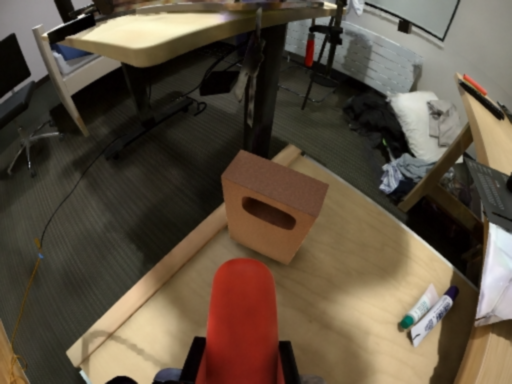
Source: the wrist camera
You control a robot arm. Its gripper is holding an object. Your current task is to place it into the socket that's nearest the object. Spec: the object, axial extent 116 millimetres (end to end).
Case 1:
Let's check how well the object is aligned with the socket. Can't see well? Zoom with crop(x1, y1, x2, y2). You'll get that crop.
crop(60, 94, 350, 384)
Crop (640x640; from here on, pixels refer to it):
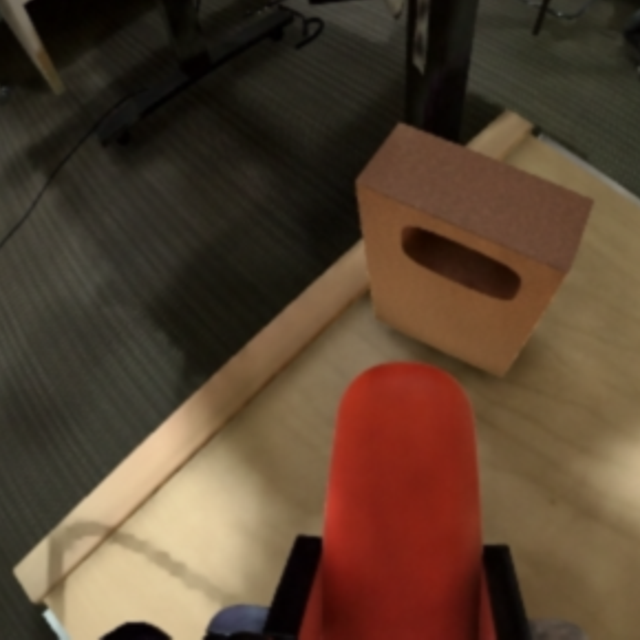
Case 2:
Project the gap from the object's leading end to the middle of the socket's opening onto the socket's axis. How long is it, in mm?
29.8 mm
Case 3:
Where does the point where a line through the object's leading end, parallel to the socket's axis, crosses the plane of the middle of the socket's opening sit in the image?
(456, 272)
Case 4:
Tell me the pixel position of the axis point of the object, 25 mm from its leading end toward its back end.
(404, 460)
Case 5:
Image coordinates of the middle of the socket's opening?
(458, 264)
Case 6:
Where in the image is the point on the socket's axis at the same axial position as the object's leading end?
(408, 358)
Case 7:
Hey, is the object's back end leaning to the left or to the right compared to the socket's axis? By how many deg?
right, 26°
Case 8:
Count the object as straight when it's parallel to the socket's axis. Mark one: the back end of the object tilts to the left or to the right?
right
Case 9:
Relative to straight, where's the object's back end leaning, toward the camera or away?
It's leaning away from the camera.
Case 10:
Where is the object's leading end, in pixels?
(407, 363)
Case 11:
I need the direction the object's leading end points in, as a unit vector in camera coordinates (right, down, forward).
[0.02, -0.92, 0.40]
